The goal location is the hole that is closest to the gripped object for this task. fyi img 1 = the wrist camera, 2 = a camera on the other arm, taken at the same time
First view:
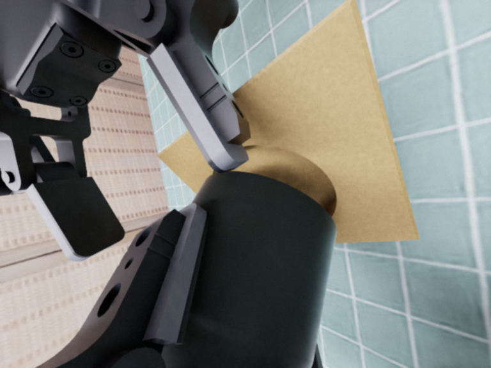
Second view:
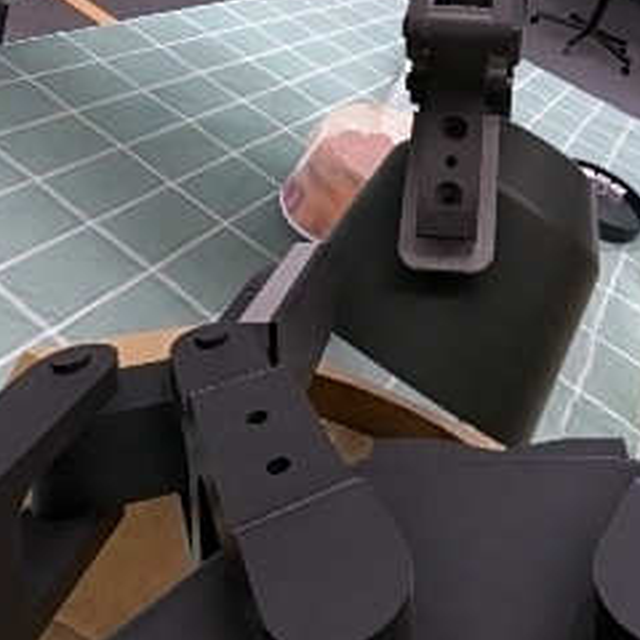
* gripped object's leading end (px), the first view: (261, 217)
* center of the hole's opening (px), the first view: (267, 199)
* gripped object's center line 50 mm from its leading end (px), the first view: (222, 319)
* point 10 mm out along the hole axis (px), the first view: (263, 211)
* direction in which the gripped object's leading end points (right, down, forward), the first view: [0.38, -0.76, 0.53]
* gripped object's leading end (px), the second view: (401, 368)
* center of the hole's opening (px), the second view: (380, 429)
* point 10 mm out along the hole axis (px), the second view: (396, 389)
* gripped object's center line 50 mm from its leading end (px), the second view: (494, 208)
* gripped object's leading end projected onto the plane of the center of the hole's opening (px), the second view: (378, 428)
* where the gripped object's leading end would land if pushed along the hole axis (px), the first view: (267, 198)
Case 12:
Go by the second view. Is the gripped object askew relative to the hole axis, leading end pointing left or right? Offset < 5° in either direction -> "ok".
left
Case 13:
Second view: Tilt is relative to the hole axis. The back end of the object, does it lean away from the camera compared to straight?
Yes
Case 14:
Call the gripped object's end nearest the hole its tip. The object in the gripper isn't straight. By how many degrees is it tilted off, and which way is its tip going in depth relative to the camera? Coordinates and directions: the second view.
5°, tip toward the camera
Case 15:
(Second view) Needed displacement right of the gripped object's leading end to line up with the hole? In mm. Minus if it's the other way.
0.6
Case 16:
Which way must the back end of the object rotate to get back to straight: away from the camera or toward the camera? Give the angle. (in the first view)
Toward the camera, 10°
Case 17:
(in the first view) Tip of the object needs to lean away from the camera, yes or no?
Yes
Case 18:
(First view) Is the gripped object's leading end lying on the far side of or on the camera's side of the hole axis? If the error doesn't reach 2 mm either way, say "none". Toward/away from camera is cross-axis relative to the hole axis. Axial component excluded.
none
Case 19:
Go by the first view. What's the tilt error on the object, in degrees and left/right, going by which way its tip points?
3° right
